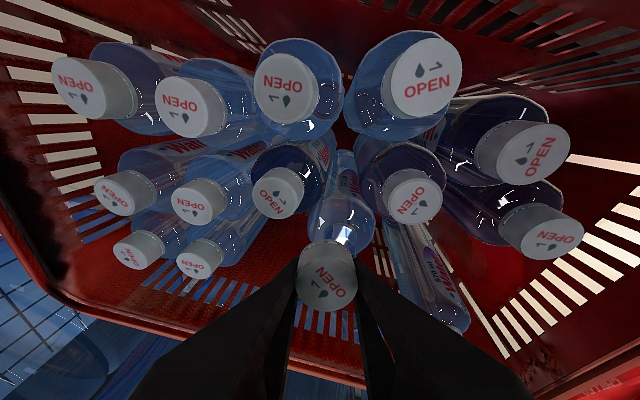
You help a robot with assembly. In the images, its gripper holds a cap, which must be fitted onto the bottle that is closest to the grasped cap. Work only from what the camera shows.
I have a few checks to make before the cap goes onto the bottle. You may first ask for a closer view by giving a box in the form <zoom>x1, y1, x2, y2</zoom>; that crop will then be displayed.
<zoom>270, 140, 430, 300</zoom>
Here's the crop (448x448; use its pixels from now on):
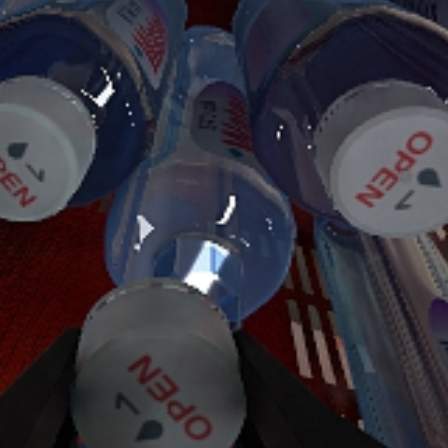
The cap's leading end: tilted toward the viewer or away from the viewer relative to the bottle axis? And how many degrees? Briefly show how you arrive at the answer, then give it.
If it were straight, the cap would be seen about 45° from end-on
It's seen about 31° from end-on
Its tail end leans 45 - 31 = 14° toward the viewer, so its leading end points away from the viewer
Final answer: 14 degrees away
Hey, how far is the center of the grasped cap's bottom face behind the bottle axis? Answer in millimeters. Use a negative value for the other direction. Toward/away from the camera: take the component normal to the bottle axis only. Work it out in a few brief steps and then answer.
Leading end at [156, 347], bottle at [194, 310]
Gap along the axis ≈ 26.9 mm
Pushed straight on, it lands at [166, 269]
Its miss has a component of 37.6 px toward the viewer
Scale that way ≈ 3.07 px/mm
Offset = 37.6 / 3.07 = 12.2 mm
Final answer: -12.2
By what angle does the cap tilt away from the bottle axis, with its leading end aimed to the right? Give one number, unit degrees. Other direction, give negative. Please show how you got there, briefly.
Leading end at [156, 347]
10 mm back along its center line: [157, 376]
If it were straight, that would be at [151, 386]
The difference has a component of 5.3 px to the right
At about 5.2 px/mm, that's 5.3 / 5.2 = 1.0 mm
Its tail end leans asin(1.0 / 10) = 6° that way, so its leading end points to the left
Final answer: -6
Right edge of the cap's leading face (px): [232, 352]
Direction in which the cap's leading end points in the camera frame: [0.01, -0.22, 0.98]
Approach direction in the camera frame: [0.12, -0.44, 0.89]
